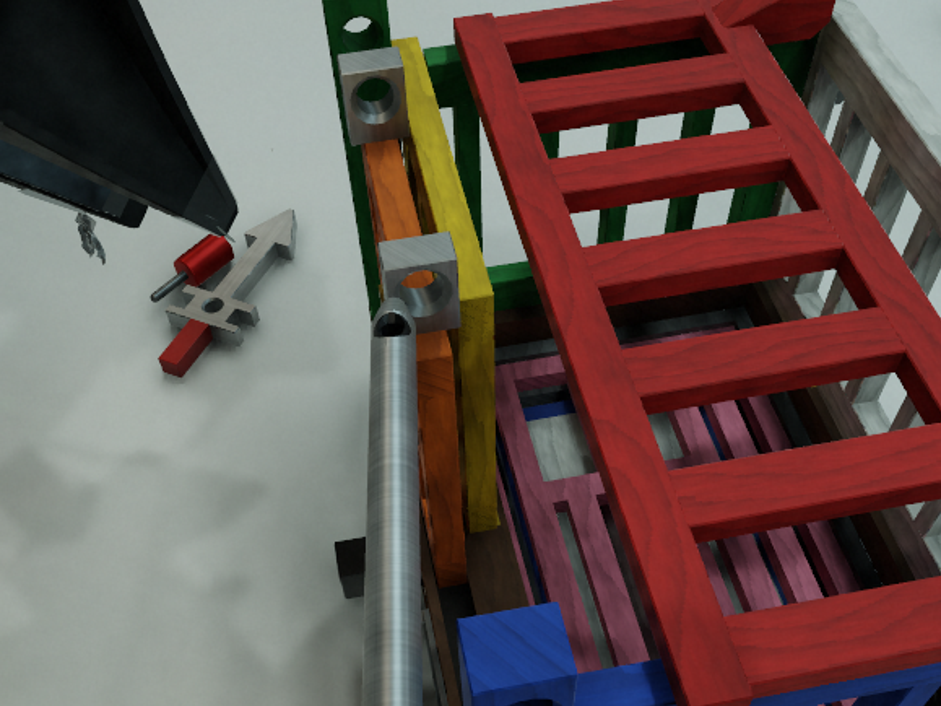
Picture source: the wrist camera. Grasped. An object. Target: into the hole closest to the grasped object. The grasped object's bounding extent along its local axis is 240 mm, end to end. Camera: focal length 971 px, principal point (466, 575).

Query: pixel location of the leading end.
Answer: (393, 306)

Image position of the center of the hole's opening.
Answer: (423, 293)

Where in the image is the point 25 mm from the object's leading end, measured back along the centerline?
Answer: (393, 401)

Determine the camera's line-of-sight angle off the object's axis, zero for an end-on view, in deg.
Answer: 37.6

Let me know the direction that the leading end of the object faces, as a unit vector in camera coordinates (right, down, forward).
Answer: [-0.04, -0.80, 0.60]

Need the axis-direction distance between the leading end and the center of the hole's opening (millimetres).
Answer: 7.4

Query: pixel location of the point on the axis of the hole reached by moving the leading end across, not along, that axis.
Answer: (429, 320)

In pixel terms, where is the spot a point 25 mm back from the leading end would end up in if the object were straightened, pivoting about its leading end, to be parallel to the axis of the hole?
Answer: (415, 407)

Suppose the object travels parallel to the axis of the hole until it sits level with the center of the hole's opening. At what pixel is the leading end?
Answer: (387, 279)

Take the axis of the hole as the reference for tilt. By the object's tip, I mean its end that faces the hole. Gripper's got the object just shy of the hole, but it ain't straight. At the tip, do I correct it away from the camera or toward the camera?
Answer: Toward

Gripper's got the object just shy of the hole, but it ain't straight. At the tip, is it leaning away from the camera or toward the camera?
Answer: Away

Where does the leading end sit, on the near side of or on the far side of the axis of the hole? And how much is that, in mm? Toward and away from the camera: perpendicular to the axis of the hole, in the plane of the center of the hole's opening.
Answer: 5.1 mm to the near side

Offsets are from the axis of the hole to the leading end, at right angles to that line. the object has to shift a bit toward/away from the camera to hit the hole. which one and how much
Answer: away, 5.1 mm

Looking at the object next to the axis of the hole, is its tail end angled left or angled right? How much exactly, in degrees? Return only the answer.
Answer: 7.7° left

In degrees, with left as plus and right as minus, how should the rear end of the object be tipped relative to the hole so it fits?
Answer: -7.7°

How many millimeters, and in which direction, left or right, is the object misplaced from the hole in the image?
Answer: 5.9 mm, left
